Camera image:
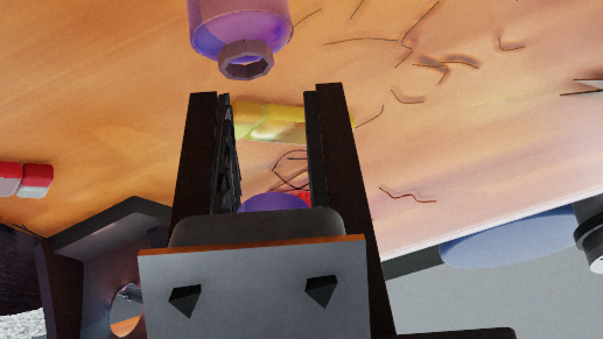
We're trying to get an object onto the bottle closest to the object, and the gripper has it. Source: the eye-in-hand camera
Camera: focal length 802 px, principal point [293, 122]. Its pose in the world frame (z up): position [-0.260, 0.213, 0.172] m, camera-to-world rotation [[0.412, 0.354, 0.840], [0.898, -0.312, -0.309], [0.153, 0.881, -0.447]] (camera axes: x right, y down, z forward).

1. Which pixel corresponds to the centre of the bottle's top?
[246, 66]
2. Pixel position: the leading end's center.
[274, 215]
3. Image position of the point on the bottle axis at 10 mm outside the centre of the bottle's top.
[252, 102]
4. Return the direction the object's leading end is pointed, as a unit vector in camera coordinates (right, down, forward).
[-0.04, -0.59, 0.80]
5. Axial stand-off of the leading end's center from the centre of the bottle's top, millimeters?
35.9 mm
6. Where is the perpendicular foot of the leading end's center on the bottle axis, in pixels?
[267, 203]
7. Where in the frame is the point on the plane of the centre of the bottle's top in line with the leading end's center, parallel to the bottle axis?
[253, 82]
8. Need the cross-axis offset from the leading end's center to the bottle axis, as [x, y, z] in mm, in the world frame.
[-7.9, 2.1, 0.0]
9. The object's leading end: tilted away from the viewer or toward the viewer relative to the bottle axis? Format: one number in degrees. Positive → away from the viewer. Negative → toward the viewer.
+27
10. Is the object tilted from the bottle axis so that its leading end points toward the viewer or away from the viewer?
Away
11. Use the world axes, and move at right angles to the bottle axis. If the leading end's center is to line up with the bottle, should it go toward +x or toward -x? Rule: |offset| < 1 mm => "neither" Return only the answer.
-x
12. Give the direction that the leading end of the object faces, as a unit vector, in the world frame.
[0.45, -0.10, -0.89]
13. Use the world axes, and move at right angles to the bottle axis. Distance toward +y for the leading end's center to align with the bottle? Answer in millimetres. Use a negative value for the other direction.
+2.1
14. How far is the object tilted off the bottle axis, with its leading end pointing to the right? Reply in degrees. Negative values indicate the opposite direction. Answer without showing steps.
+5
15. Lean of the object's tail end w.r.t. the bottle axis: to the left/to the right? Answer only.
Left
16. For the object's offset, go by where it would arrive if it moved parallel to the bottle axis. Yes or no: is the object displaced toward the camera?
No
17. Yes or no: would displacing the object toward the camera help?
Yes
